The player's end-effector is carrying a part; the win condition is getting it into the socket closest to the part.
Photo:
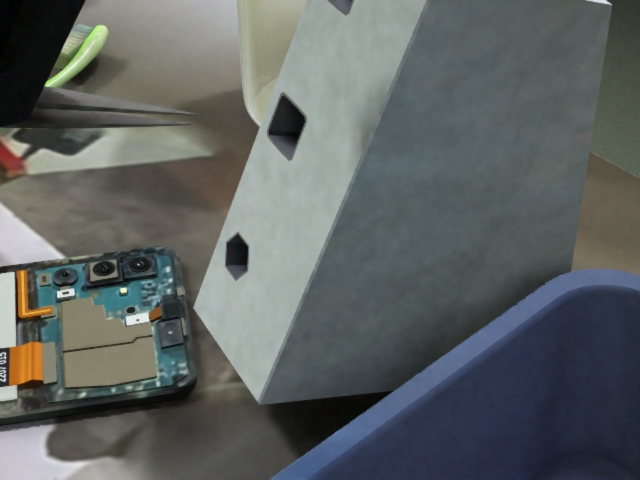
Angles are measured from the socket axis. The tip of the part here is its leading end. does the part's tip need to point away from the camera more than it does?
no
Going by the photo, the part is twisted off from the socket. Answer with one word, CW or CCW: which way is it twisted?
CW
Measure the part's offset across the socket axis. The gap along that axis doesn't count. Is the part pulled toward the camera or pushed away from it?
pulled
